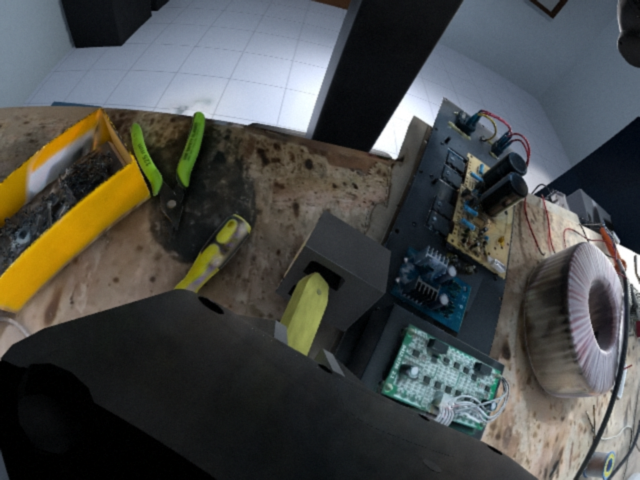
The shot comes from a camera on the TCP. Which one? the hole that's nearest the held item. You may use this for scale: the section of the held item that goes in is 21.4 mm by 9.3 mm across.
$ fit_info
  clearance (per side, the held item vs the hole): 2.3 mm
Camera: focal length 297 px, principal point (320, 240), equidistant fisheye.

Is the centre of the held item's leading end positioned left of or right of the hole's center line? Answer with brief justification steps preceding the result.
Leading end at (318, 279), hole at (324, 275)
Gap along the axis ≈ 2.9 mm
Pushed straight in, it lands at (320, 276)
Its miss has a component of 3.8 px left
Scale that way ≈ 1.54 px/mm
Offset = 3.8 / 1.54 = 2.5 mm
So: left

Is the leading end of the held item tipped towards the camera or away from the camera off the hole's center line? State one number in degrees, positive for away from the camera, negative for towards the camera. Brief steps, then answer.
If it were straight, the held item would be seen about 44° from end-on
It's seen about 46° from end-on
Its tail end leans 46 - 44 = 2° away from the camera, so its leading end points towards the camera
So: -2

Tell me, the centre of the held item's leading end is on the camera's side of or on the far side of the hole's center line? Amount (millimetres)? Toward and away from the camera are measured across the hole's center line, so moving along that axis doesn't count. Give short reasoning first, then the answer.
Leading end at (318, 279), hole at (324, 275)
Gap along the axis ≈ 2.9 mm
Pushed straight in, it lands at (320, 276)
Its miss has a component of 2.5 px away from the camera
Scale that way ≈ 1.13 px/mm
Offset = 2.5 / 1.13 = 2.2 mm
So: 2.2 mm to the far side

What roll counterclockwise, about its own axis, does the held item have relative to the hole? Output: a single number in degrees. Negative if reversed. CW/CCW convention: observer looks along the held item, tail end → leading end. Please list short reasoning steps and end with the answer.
Across its leading end, its midline runs from (312, 272) to (325, 286)
Matched to the hole, that would run from (309, 274) to (327, 284)
So it's rolled about 25° clockwise
So: -25

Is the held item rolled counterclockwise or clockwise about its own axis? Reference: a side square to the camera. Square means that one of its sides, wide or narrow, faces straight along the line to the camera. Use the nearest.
clockwise

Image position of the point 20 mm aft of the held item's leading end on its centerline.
(309, 301)

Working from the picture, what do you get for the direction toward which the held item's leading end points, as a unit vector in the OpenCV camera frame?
[0.29, -0.57, 0.77]

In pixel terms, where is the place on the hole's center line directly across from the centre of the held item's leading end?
(323, 278)
